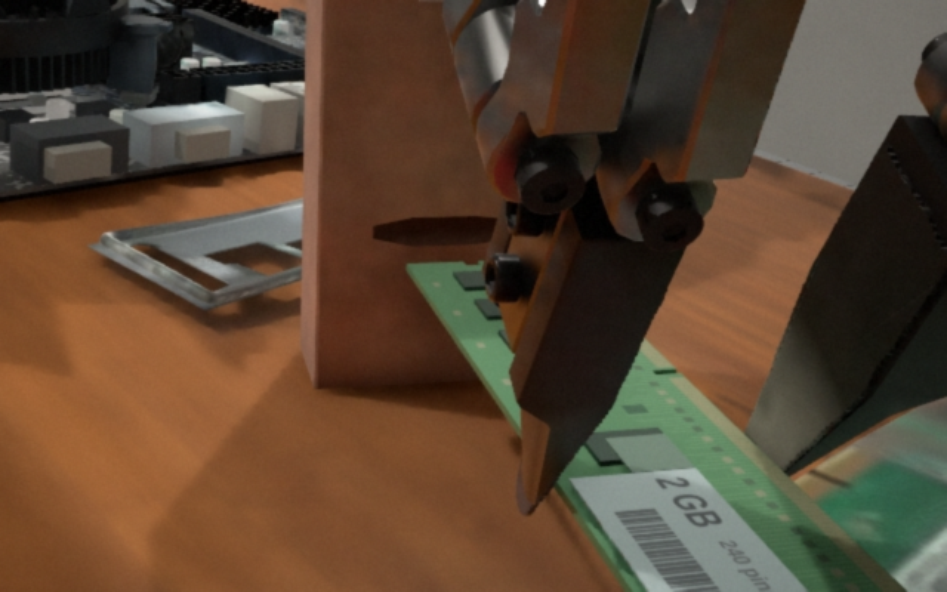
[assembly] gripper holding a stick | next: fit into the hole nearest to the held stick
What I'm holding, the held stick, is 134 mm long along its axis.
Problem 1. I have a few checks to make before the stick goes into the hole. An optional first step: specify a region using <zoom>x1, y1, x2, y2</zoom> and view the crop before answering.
<zoom>220, 92, 720, 592</zoom>
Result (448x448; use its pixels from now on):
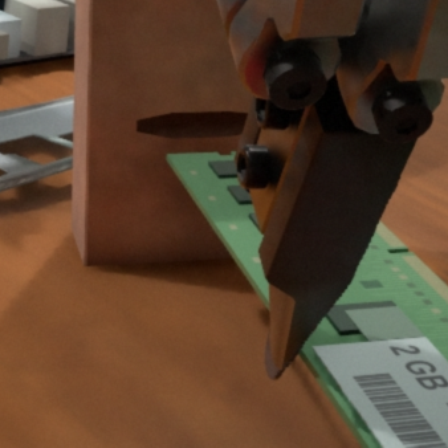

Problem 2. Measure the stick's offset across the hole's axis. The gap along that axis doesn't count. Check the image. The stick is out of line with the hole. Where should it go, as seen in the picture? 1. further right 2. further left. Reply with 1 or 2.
2

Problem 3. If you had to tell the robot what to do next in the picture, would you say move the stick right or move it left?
I'd say move it left.

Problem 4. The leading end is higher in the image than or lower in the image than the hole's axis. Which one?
Lower

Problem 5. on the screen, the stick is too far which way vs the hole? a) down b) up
a

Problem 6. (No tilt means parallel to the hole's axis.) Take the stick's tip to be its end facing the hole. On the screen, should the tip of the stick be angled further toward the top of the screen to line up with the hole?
Yes

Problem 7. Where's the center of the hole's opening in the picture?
[212, 124]

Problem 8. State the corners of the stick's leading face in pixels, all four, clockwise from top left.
[166, 153], [305, 148], [305, 154], [165, 159]

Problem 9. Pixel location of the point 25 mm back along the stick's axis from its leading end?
[271, 195]

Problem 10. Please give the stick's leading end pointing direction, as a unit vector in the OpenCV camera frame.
[-0.25, -0.34, 0.91]

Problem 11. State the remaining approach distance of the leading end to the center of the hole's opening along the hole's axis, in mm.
12.1 mm

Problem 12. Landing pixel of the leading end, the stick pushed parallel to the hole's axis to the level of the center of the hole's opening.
[222, 133]

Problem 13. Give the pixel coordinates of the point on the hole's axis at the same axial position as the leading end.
[226, 144]

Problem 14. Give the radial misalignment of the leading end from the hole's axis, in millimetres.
3.2
